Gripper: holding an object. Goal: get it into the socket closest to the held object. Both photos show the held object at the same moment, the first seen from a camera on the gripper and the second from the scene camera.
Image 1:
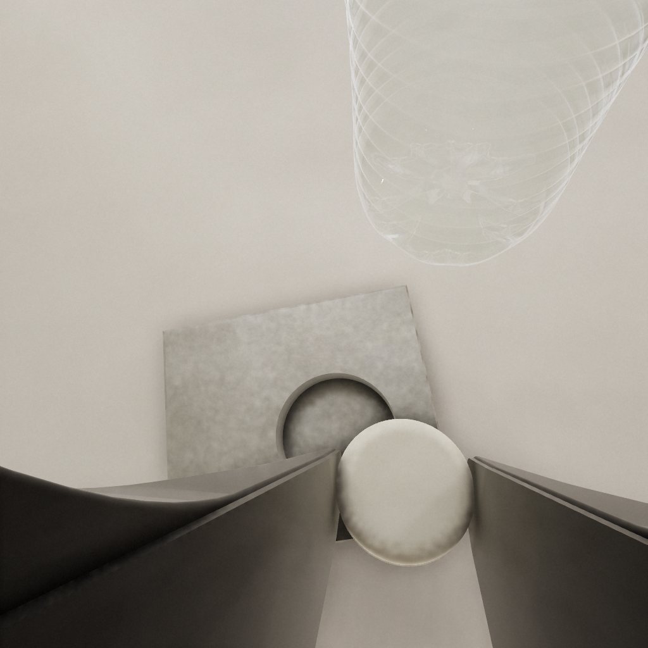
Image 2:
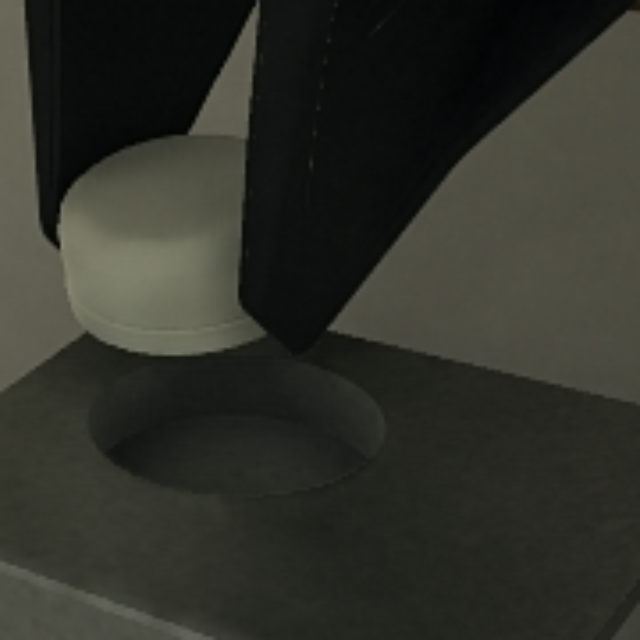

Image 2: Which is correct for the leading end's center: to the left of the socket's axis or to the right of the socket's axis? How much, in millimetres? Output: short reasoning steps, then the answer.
Leading end at [193, 281], socket at [233, 420]
Gap along the axis ≈ 6.9 mm
Pushed straight in, it lands at [195, 335]
Its miss has a component of 35.9 px left
Scale that way ≈ 9.23 px/mm
Offset = 35.9 / 9.23 = 3.9 mm
So: left, 3.9 mm
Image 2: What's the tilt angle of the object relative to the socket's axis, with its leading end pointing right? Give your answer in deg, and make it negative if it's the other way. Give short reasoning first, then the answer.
Leading end at [193, 281]
10 mm back along its center line: [180, 208]
If it were straight, that would be at [191, 201]
The difference has a component of 11.4 px left
At about 9.05 px/mm, that's 11.4 / 9.05 = 1.3 mm
Its rear end leans asin(1.3 / 10) = 7° that way, so its leading end points right
So: 7
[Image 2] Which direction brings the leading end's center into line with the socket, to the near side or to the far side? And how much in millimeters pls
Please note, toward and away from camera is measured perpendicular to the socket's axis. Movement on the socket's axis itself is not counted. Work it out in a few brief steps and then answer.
Leading end at [193, 281], socket at [233, 420]
Gap along the axis ≈ 6.9 mm
Pushed straight in, it lands at [195, 335]
Its miss has a component of 84.3 px to the far side
Scale that way ≈ 4.22 px/mm
Offset = 84.3 / 4.22 = 20.0 mm
So: near side, 20.0 mm
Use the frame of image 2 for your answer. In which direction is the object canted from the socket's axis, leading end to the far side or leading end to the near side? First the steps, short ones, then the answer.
Leading end at [193, 281]
10 mm back along its center line: [180, 208]
If it were straight, that would be at [191, 201]
The difference has a component of 5.1 px to the near side
At about 3.43 px/mm, that's 5.1 / 3.43 = 1.5 mm
Its rear end leans asin(1.5 / 10) = 9° that way, so its leading end points to the far side
So: far side
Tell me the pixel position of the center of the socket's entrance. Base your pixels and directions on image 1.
[335, 433]
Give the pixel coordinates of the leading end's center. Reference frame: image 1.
[402, 492]
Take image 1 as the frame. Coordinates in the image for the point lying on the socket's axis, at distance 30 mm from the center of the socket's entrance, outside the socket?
[317, 424]
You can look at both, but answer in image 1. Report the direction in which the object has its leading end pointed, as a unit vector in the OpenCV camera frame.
[0.13, 0.47, 0.87]
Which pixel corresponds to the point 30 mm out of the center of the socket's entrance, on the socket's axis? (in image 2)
[227, 158]
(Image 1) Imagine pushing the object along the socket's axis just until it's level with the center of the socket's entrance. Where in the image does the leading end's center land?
[401, 490]
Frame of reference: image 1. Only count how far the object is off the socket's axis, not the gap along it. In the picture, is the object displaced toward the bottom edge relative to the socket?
Yes
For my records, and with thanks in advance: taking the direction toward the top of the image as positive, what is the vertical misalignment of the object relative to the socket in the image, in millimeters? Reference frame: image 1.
-13.2 mm
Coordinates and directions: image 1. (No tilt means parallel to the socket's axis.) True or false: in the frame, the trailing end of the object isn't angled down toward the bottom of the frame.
True
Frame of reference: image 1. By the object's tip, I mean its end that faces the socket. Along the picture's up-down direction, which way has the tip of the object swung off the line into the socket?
Downward
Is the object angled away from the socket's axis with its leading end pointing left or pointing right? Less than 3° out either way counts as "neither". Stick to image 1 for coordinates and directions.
neither
